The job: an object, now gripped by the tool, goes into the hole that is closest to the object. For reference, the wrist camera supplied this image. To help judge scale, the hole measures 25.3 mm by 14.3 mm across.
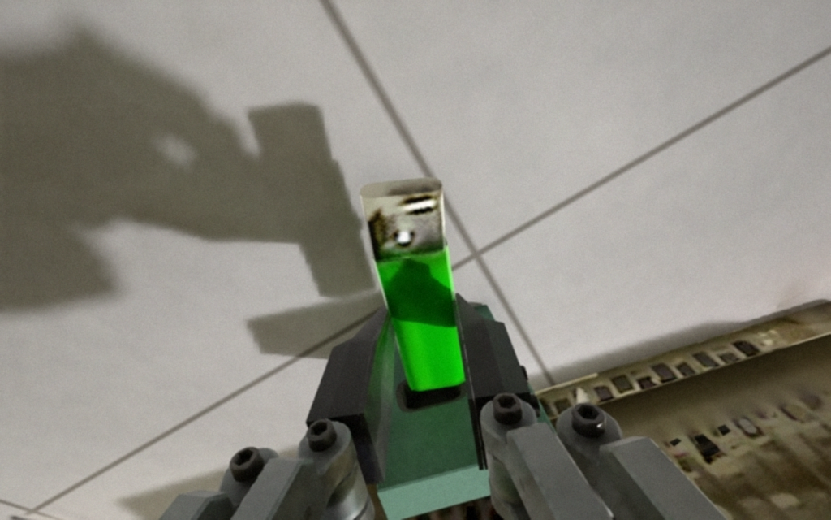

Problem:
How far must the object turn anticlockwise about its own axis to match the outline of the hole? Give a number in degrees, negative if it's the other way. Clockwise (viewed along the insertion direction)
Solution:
+6.7

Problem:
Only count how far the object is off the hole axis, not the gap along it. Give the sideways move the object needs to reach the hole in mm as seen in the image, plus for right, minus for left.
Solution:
-3 mm

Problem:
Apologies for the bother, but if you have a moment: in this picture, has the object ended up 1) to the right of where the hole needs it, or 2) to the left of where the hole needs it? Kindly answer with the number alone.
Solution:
1

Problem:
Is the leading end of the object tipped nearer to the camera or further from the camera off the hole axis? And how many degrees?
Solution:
Nearer, 0.3°

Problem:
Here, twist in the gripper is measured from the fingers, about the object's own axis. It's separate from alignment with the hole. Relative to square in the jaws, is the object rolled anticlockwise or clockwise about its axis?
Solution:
Anticlockwise

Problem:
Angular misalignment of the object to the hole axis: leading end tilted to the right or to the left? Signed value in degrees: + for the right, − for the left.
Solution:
+0.8

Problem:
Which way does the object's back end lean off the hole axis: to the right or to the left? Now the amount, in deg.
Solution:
Left, 0.8°
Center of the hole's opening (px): (430, 389)
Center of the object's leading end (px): (436, 375)
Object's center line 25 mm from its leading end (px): (427, 329)
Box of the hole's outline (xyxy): [401, 372, 461, 408]
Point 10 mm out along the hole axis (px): (427, 374)
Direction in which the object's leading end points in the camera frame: [0.16, 0.82, 0.54]
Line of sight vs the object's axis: 39.8°
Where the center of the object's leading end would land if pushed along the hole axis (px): (439, 394)
